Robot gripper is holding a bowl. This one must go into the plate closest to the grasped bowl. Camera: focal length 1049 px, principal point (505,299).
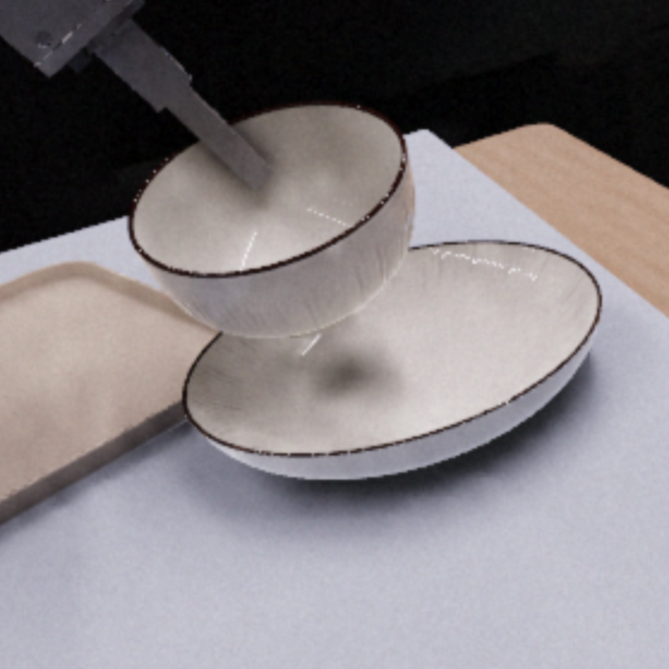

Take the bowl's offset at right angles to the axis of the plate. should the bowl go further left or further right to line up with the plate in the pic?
further right

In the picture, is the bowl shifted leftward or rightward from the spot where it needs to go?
It's shifted leftward.

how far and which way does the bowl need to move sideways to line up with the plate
27.6 mm right

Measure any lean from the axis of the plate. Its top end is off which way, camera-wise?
Toward the camera.

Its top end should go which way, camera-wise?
Away from the camera.

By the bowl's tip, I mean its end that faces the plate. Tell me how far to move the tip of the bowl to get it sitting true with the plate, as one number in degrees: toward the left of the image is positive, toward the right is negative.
3°

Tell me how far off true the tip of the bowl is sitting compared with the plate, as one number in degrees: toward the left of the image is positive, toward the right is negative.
-3°

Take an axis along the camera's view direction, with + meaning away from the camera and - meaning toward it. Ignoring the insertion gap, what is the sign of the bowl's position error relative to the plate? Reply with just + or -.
+

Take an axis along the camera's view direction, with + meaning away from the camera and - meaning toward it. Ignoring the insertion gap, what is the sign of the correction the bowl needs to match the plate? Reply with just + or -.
-

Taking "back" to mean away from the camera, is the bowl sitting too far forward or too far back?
too far back
